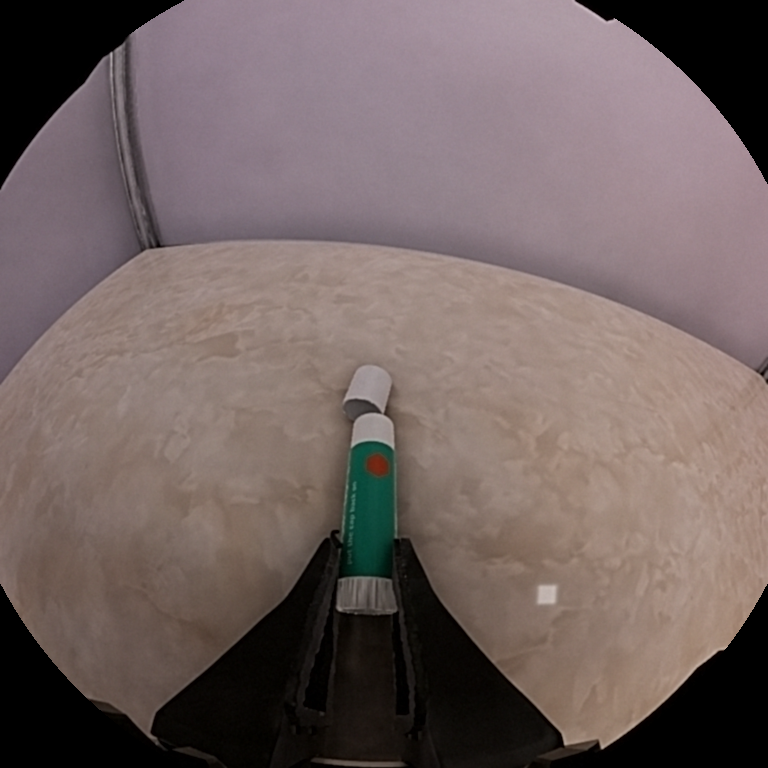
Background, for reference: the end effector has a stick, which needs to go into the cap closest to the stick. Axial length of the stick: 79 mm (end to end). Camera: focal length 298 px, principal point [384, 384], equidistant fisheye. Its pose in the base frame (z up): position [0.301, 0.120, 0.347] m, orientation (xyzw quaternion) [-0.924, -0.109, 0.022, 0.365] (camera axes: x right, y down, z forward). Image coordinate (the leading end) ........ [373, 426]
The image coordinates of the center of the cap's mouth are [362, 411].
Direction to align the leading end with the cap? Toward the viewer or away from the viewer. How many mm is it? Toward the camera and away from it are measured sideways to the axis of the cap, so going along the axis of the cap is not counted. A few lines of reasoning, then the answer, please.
Leading end at [373, 426], cap at [362, 411]
Gap along the axis ≈ 5.4 mm
Pushed straight in, it lands at [376, 417]
Its miss has a component of 0.7 px away from the viewer
Scale that way ≈ 1.26 px/mm
Offset = 0.7 / 1.26 = 0.6 mm
Answer: toward, 0.6 mm

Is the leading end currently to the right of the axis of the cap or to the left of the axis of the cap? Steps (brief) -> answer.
Leading end at [373, 426], cap at [362, 411]
Gap along the axis ≈ 5.4 mm
Pushed straight in, it lands at [376, 417]
Its miss has a component of 15.3 px to the right
Scale that way ≈ 2.17 px/mm
Offset = 15.3 / 2.17 = 7.1 mm
Answer: right

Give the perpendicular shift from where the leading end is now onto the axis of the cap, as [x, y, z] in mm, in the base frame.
[-6.8, 0.0, 1.8]

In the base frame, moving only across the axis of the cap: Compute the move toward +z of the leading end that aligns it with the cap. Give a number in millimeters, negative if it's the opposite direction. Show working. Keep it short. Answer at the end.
Move to the right ≈ -7.1 mm, along [0.98, 0.00, -0.18]
Move away from the viewer ≈ -0.6 mm, along [-0.18, 0.00, -0.98]
z: -7.1 × -0.18 + -0.6 × -0.98 = 1.9 mm
Answer: 1.9

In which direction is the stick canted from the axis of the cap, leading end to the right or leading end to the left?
left

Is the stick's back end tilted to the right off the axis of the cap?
yes

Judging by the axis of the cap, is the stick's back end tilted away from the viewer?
no

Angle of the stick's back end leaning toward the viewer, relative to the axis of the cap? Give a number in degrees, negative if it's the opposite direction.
9
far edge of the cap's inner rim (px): [359, 422]
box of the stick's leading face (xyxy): [353, 412, 393, 438]
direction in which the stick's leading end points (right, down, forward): [0.01, -0.64, 0.77]
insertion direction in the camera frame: [0.22, -0.71, 0.67]
